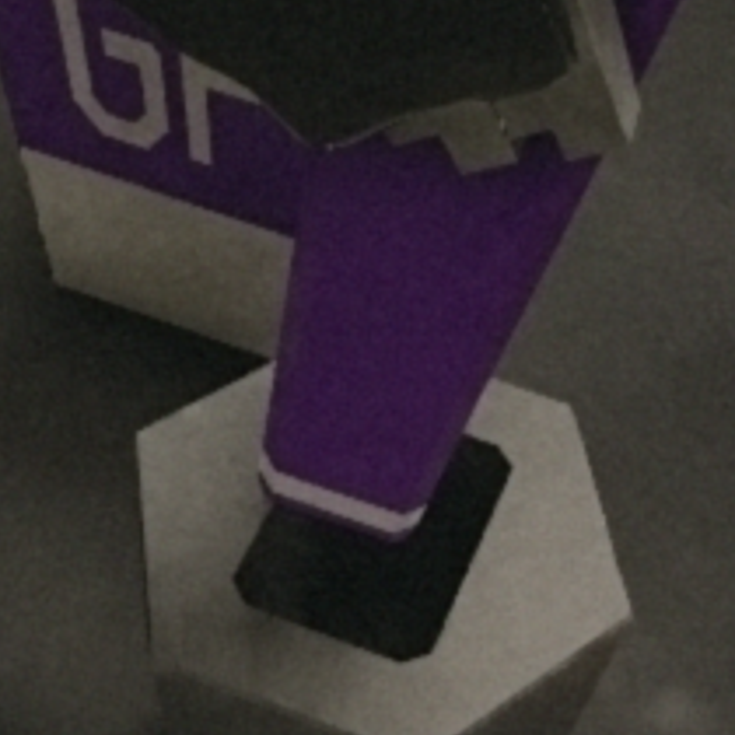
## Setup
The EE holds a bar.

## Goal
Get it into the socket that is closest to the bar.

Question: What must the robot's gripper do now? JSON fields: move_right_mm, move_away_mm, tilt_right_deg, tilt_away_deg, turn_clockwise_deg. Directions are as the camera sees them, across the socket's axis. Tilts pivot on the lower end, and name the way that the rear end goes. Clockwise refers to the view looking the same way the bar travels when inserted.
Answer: {"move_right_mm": 2.2, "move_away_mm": -5.9, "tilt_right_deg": -8, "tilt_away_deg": 11, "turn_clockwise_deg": 8}
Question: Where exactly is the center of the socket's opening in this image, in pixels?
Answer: x=377, y=521
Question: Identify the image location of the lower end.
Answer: x=360, y=425
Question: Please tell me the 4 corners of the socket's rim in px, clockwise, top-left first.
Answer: x=337, y=388, x=519, y=453, x=423, y=672, x=221, y=595
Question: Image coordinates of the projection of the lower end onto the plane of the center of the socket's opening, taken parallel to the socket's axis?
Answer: x=357, y=463
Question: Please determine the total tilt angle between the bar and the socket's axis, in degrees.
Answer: 14 degrees
